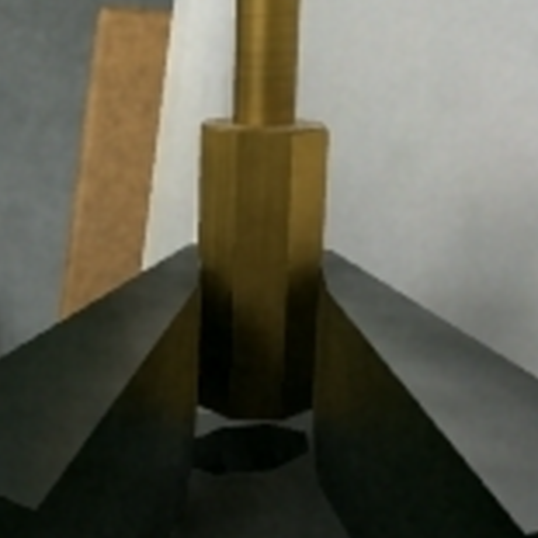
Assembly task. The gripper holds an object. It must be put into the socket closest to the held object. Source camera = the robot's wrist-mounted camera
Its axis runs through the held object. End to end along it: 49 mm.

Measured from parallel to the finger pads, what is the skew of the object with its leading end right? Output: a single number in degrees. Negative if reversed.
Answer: 0

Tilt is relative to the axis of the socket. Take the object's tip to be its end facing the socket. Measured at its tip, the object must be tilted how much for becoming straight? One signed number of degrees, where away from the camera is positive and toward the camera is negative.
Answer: -3°

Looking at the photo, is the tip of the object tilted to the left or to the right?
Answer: To the left.
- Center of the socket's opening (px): (244, 447)
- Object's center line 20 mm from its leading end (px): (261, 205)
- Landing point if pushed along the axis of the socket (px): (260, 447)
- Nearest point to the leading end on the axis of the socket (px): (238, 399)
